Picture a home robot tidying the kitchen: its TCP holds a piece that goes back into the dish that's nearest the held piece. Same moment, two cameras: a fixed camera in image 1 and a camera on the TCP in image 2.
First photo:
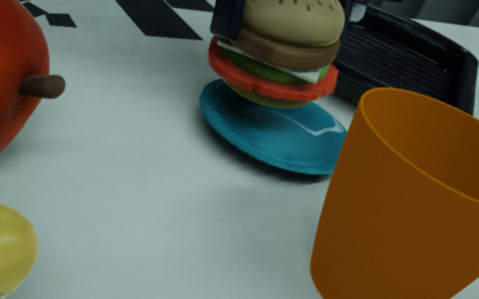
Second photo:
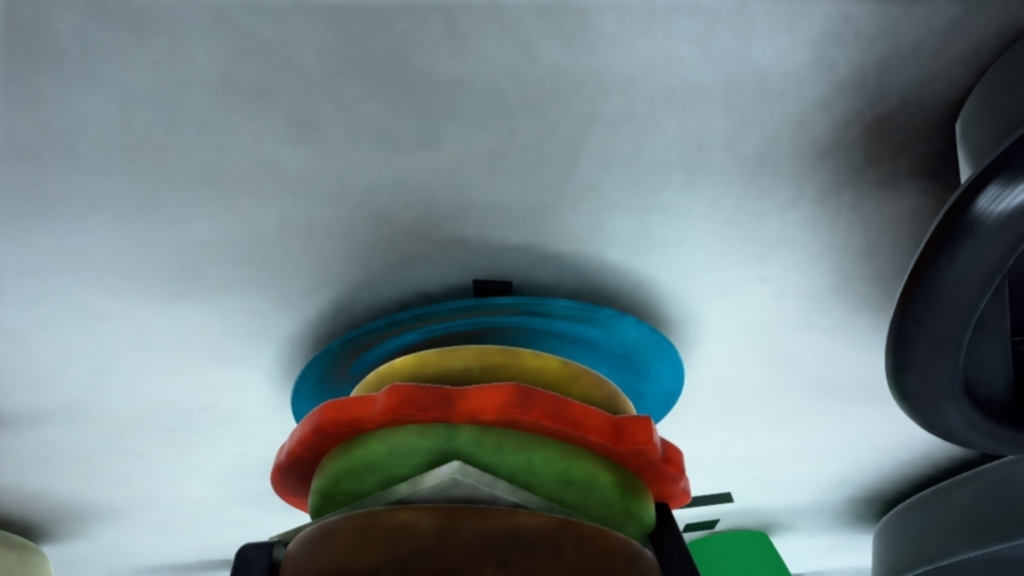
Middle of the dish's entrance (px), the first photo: (279, 120)
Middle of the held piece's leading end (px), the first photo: (266, 83)
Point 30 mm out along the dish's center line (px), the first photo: (298, 76)
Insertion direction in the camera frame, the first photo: [-0.33, 0.79, 0.51]
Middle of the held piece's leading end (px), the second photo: (491, 413)
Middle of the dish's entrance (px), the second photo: (492, 413)
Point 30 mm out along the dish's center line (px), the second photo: (500, 534)
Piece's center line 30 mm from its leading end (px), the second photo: (483, 563)
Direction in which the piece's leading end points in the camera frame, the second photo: [0.03, -0.79, 0.61]
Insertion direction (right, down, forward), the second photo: [-0.08, -0.80, 0.60]
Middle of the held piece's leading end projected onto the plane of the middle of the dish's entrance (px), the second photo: (488, 369)
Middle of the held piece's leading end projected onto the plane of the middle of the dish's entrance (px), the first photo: (260, 98)
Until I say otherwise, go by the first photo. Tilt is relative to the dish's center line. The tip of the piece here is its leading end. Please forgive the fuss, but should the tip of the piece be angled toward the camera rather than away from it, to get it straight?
Yes
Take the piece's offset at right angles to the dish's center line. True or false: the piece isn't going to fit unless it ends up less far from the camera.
True
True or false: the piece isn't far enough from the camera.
False
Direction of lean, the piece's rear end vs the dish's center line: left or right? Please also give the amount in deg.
Left, 5 degrees
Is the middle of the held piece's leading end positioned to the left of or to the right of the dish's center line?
Left
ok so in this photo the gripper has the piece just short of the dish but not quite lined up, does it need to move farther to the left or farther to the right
farther to the right
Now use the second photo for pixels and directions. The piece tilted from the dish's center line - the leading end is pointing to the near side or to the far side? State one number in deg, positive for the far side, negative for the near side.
1
